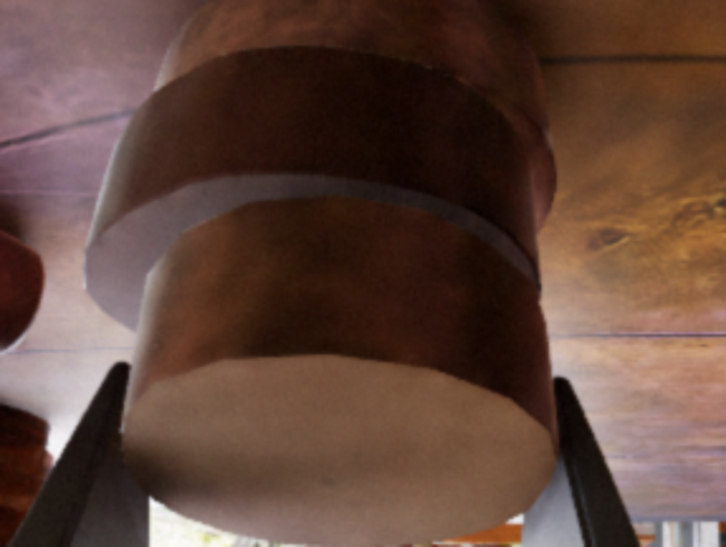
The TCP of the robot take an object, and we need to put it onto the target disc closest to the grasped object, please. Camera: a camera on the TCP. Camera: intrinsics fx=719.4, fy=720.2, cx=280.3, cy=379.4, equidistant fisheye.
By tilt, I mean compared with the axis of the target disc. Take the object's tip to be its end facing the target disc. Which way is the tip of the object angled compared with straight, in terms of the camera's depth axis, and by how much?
Away from the camera, 10.4°

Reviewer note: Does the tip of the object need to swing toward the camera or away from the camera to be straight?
The tip needs to swing 10.4° toward the camera.

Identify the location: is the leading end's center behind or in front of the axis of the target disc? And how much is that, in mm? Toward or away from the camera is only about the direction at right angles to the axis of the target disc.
in front, 6.1 mm

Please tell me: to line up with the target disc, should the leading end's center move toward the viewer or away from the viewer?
away

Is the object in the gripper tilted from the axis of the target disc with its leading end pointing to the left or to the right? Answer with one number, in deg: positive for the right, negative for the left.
-1.4

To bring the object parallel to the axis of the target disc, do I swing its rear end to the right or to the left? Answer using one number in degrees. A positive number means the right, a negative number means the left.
-1.4

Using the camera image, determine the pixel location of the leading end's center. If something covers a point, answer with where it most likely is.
(340, 346)

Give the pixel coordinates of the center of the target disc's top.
(317, 312)

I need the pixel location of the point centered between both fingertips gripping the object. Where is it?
(348, 401)

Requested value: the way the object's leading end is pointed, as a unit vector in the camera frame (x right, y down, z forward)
[0.08, -0.87, 0.48]

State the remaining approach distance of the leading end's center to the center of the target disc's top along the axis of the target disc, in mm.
7.1 mm

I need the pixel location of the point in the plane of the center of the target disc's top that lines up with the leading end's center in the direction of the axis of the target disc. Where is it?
(344, 296)

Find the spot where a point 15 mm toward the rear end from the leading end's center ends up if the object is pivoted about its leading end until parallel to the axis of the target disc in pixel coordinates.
(330, 460)
